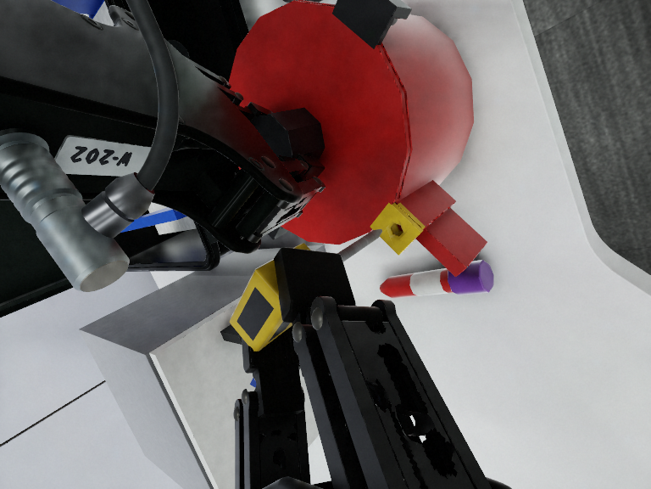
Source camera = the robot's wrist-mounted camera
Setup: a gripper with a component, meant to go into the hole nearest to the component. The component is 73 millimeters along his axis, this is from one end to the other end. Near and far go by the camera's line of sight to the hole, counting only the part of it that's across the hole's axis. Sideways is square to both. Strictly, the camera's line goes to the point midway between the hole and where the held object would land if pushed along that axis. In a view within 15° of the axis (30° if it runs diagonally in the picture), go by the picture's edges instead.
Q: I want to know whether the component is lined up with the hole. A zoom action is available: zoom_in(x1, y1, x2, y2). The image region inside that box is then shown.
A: zoom_in(340, 170, 450, 280)
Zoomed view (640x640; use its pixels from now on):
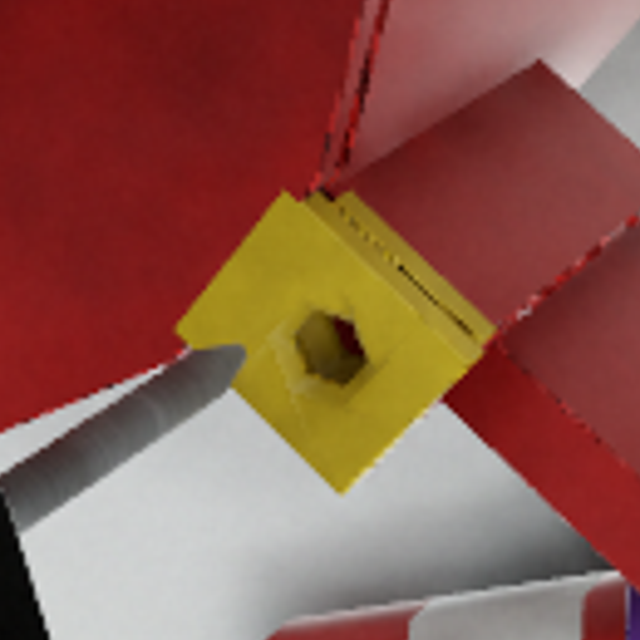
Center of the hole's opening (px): (321, 354)
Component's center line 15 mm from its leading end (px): (130, 424)
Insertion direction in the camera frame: [0.61, -0.38, 0.69]
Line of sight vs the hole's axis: 36°
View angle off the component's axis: 37°
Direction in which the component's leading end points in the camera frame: [0.61, -0.36, 0.71]
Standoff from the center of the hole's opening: 14.3 mm
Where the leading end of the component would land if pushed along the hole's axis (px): (332, 287)
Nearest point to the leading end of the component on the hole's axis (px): (229, 421)

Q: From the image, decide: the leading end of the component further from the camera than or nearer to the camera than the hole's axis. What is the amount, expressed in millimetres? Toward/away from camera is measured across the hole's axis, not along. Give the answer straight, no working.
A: 4.6 mm nearer

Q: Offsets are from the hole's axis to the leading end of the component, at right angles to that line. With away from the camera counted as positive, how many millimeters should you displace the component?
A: 4.6 mm
